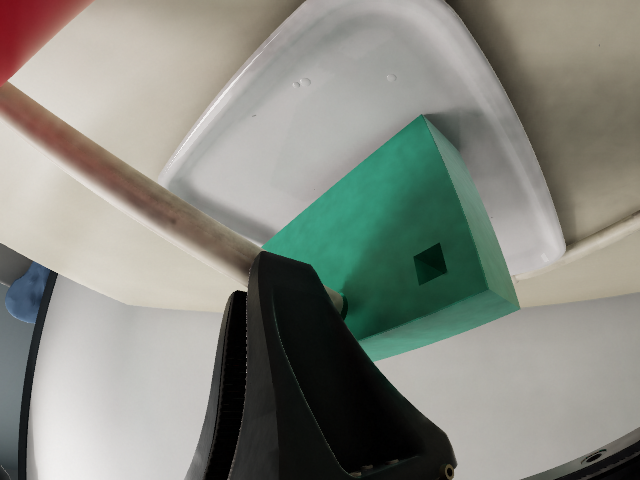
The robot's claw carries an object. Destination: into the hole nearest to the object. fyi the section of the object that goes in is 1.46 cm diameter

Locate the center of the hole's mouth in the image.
(334, 310)
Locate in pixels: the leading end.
(334, 312)
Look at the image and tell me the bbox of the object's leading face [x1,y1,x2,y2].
[323, 296, 345, 328]
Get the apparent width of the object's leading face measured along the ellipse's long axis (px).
36
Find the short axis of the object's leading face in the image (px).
16
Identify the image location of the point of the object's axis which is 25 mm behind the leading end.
(278, 281)
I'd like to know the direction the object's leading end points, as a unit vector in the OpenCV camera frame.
[0.81, 0.51, 0.30]
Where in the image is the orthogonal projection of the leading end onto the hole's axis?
(329, 309)
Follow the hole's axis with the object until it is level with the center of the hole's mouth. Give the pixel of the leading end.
(339, 313)
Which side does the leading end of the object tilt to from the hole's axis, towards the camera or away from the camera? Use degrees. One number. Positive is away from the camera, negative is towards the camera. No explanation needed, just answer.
-12
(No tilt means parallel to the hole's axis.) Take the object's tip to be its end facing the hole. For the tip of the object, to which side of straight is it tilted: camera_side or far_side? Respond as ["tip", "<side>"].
["tip", "camera_side"]
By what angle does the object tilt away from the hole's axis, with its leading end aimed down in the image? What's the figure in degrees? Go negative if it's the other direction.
11
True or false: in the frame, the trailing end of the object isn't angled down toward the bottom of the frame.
True
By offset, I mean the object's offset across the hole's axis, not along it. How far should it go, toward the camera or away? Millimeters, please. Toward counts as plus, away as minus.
-3.2 mm
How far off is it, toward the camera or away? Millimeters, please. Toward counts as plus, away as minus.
+3.2 mm
